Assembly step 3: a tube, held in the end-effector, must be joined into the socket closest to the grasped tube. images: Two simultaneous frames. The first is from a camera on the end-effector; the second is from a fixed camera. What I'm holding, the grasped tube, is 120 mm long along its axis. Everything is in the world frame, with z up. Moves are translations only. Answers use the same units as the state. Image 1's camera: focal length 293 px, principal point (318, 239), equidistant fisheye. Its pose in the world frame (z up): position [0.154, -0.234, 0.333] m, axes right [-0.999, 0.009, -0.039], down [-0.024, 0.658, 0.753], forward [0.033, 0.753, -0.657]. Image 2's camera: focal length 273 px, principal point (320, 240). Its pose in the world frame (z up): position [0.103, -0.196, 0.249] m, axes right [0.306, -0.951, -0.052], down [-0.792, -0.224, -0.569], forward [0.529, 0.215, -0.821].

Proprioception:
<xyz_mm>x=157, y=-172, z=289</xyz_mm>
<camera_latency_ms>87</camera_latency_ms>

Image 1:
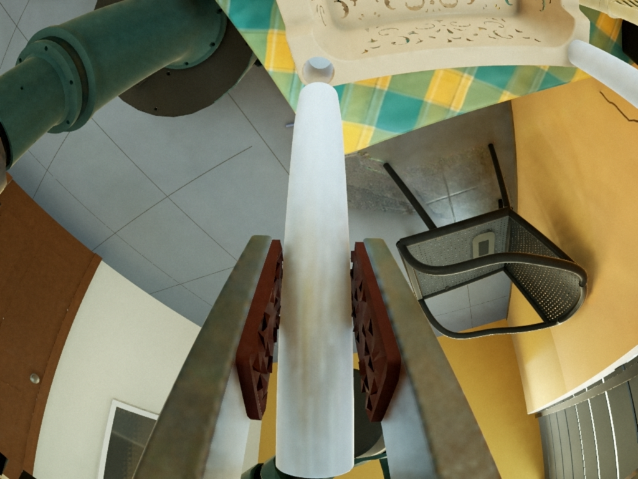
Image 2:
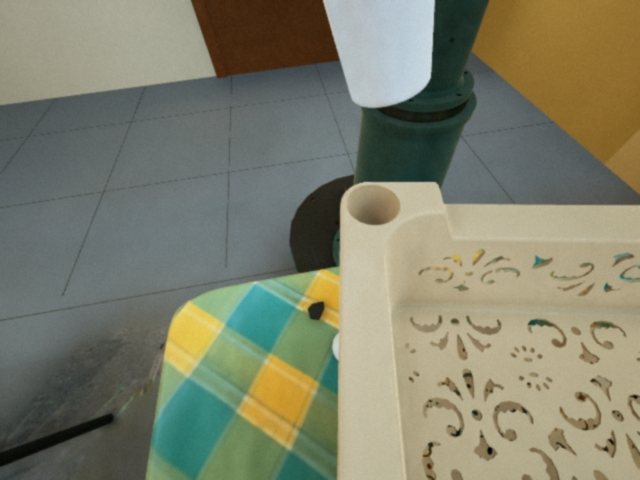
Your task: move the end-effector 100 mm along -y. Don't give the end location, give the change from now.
x=0, y=-100, z=0
